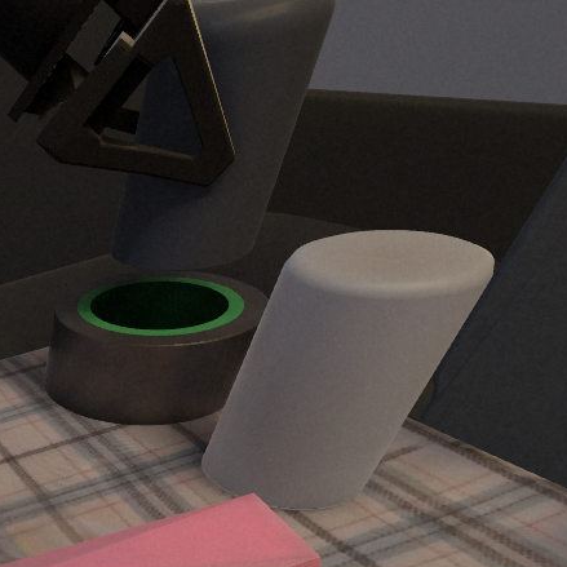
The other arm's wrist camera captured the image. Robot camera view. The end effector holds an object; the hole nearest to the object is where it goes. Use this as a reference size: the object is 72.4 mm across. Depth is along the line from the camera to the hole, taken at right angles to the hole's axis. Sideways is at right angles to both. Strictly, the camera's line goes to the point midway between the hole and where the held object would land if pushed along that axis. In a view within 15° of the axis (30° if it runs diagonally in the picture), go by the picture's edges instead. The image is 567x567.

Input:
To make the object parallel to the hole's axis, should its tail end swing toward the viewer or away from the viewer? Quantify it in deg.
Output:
1.1 deg away

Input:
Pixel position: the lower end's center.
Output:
[178, 247]

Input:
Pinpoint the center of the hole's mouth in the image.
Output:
[157, 304]

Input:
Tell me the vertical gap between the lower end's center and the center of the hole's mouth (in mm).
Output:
30.8

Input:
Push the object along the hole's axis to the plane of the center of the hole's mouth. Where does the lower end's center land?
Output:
[162, 303]

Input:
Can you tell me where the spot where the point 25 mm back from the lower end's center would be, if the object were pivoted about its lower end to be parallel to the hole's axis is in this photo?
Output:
[192, 196]

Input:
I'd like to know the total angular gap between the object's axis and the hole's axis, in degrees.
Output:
1.1
